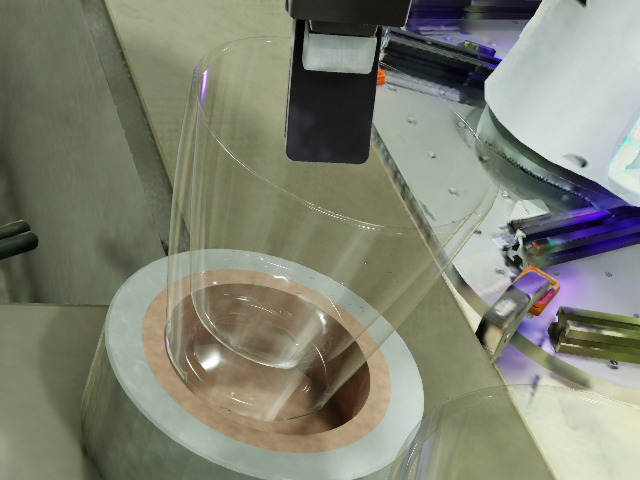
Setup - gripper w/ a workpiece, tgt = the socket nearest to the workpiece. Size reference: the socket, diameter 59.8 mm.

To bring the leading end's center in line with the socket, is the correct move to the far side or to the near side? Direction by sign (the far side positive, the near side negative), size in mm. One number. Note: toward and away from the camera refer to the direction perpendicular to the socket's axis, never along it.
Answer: 18.1

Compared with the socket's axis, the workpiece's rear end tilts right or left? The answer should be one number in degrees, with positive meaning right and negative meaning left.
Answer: 2

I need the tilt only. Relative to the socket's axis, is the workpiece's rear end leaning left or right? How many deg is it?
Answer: Right, 2°
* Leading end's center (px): (249, 359)
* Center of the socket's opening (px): (269, 355)
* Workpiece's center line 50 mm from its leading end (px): (314, 213)
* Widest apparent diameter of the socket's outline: 215 px
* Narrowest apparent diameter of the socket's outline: 139 px
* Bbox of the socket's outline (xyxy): [164, 283, 370, 434]
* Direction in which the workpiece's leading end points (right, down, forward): [-0.34, 0.75, 0.56]
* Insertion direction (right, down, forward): [-0.31, 0.76, 0.57]
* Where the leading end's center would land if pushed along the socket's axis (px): (237, 389)
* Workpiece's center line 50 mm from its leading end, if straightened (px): (306, 211)
